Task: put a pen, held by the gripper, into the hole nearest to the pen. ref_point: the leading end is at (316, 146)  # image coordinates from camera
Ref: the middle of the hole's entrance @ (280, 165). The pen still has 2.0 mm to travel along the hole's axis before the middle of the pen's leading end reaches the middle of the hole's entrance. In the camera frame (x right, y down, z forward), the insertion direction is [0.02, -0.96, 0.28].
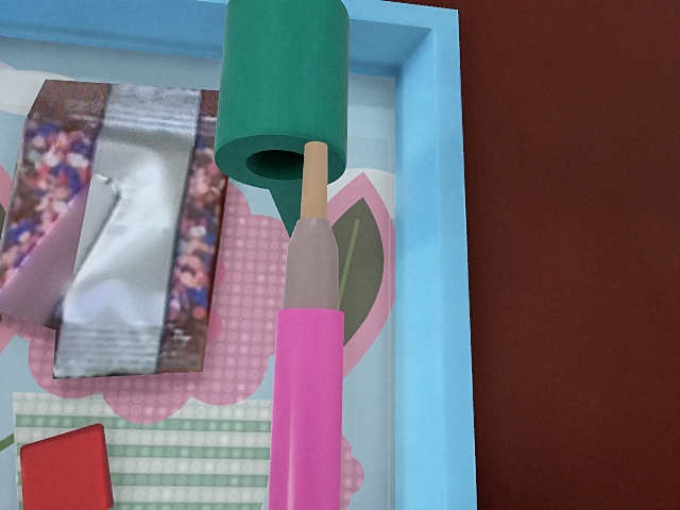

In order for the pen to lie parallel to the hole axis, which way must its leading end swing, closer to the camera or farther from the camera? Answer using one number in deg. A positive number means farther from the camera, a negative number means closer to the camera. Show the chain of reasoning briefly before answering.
If it were straight, the pen would be seen about 63° from end-on
It's seen about 66° from end-on
Its tail end leans 66 - 63 = 3° farther from the camera, so its leading end points closer to the camera
=> 3
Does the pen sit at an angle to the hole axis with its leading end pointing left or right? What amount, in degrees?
0 degrees
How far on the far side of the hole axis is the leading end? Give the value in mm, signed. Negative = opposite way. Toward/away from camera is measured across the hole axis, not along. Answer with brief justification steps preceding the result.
Leading end at (316, 146), hole at (280, 165)
Gap along the axis ≈ 2.0 mm
Pushed straight in, it lands at (316, 130)
Its miss has a component of 37.2 px closer to the camera
Scale that way ≈ 3.69 px/mm
Offset = 37.2 / 3.69 = 10.1 mm
=> -10.1
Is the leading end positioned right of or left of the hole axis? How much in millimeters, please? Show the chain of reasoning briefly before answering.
Leading end at (316, 146), hole at (280, 165)
Gap along the axis ≈ 2.0 mm
Pushed straight in, it lands at (316, 130)
Its miss has a component of 34.2 px right
Scale that way ≈ 8.15 px/mm
Offset = 34.2 / 8.15 = 4.2 mm
=> right, 4.2 mm
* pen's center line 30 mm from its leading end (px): (307, 420)
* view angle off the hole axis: 65 degrees
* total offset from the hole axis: 10.9 mm
